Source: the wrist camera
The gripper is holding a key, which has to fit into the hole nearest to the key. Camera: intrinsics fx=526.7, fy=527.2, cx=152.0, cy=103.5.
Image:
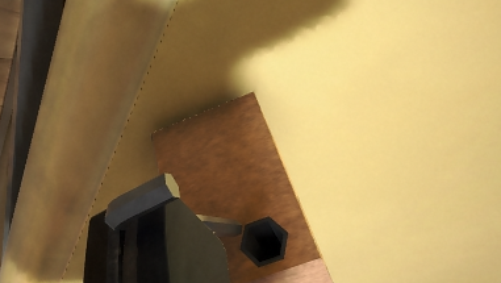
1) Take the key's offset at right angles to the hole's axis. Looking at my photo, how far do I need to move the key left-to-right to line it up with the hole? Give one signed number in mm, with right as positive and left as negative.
+6.5 mm
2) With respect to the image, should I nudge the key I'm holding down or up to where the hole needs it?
down
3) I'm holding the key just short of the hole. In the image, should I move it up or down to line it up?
down
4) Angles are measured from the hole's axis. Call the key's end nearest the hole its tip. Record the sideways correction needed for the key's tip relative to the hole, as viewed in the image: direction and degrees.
Left, 6°
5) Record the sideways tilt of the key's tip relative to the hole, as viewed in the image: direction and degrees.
Right, 6°
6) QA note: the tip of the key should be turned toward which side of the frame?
Left
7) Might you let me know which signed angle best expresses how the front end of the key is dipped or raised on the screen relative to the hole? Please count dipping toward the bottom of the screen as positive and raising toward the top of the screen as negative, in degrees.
-22°
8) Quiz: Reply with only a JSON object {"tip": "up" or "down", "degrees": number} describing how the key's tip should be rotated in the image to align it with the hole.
{"tip": "down", "degrees": 22}
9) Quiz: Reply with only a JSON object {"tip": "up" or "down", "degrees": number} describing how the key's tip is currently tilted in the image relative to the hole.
{"tip": "up", "degrees": 22}
